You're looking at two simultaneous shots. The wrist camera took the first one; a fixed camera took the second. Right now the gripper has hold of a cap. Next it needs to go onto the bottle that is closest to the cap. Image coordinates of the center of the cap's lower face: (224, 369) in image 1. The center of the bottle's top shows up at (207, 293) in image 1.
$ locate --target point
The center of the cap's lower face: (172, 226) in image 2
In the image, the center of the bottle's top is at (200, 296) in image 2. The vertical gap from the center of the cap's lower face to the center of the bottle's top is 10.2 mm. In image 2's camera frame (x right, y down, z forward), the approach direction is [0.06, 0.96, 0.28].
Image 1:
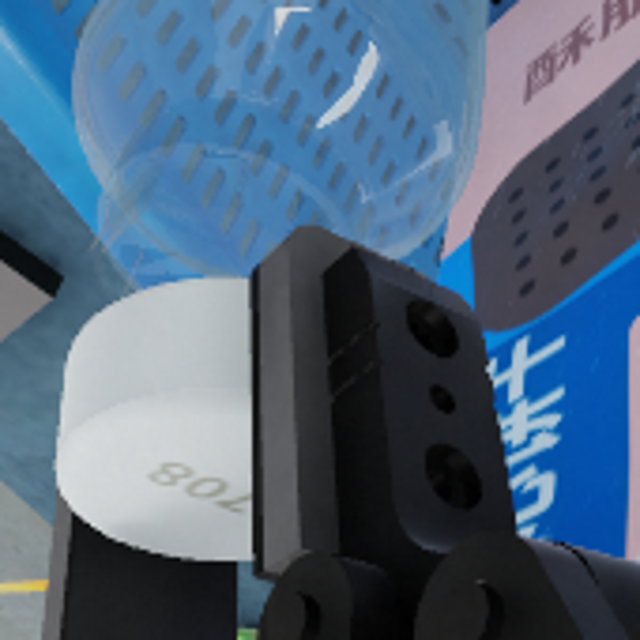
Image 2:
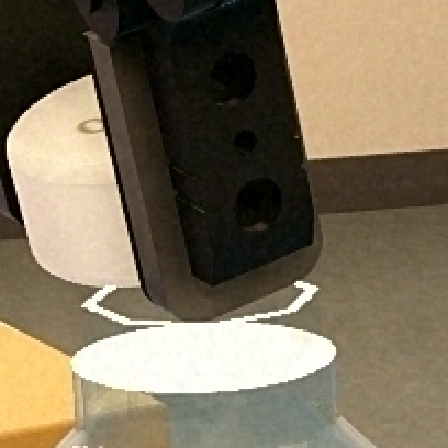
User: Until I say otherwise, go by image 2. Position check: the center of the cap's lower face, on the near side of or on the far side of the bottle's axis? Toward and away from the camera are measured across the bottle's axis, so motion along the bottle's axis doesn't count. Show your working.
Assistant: Image 2: leading end at (172, 226), bottle at (200, 296)
Image 1: leading end at (224, 369), bottle at (207, 293)
Let g be the gap along the axis, d the offset away from image 2's camera, and s the offset to the right in image 2
s ≈ -3.1 mm
In image 2 it looks 9.1 mm out along the axis: 0.97 g + 0.24 d = 9.1
In image 1 it looks 4.8 mm across the axis (right is positive): -0.73 d - 0.68 s = 4.8
Solving: g = 10.3 mm, d = -3.7 mm
Final answer: near side

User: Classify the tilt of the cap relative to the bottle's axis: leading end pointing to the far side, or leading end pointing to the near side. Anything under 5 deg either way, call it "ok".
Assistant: far side

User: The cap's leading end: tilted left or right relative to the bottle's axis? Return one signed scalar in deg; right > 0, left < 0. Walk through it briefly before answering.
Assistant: Leading end at (172, 226)
10 mm back along its center line: (155, 154)
If it were straight, that would be at (168, 148)
The difference has a component of 12.9 px left
At about 7.99 px/mm, that's 12.9 / 7.99 = 1.6 mm
Its rear end leans asin(1.6 / 10) = 9° that way, so its leading end points right
Final answer: 9
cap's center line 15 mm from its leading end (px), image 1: (224, 482)
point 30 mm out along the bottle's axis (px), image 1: (132, 497)
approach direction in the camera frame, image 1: [0.23, -0.56, 0.80]
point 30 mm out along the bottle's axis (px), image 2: (188, 64)
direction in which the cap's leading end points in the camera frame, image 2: [0.22, 0.87, 0.45]
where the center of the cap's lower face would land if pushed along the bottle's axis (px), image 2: (176, 304)
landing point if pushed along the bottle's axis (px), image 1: (246, 305)
